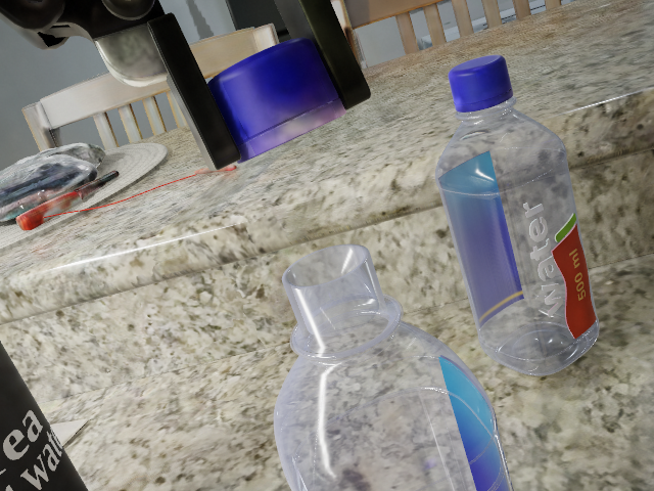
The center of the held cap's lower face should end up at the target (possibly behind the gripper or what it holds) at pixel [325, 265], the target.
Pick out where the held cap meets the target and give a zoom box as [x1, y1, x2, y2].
[150, 0, 540, 390]
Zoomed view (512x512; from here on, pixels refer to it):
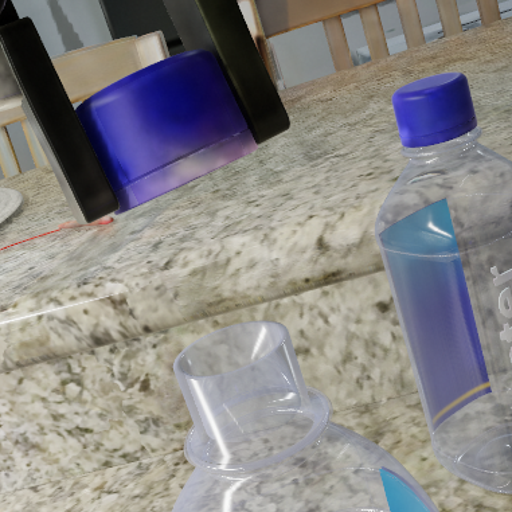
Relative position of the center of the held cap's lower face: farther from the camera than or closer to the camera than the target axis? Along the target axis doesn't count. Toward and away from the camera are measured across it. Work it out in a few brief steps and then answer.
Leading end at (187, 182), target at (230, 348)
Gap along the axis ≈ 35.5 mm
Pushed straight on, it lands at (242, 340)
Its miss has a component of 3.1 px farther from the camera
Scale that way ≈ 1.85 px/mm
Offset = 3.1 / 1.85 = 1.7 mm
Final answer: Farther
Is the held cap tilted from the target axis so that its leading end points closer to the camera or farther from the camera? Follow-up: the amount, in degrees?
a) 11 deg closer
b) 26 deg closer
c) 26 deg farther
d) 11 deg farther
a
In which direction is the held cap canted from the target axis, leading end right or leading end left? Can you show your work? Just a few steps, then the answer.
Leading end at (187, 182)
20 mm back along its center line: (142, 86)
If it were straight, that would be at (152, 81)
The difference has a component of 10.7 px left
At about 5.29 px/mm, that's 10.7 / 5.29 = 2.0 mm
Its back end leans asin(2.0 / 20) = 6° that way, so its leading end points right
Final answer: Right
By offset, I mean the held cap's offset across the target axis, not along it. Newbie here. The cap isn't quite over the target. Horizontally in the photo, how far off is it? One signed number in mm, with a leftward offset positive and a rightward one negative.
-2.9 mm
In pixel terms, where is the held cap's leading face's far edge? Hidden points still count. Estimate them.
(187, 180)
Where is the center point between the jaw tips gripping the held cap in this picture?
(183, 178)
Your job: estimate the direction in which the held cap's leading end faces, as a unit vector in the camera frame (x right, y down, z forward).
[0.42, 0.89, 0.18]
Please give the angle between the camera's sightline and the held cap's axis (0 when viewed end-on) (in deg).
89
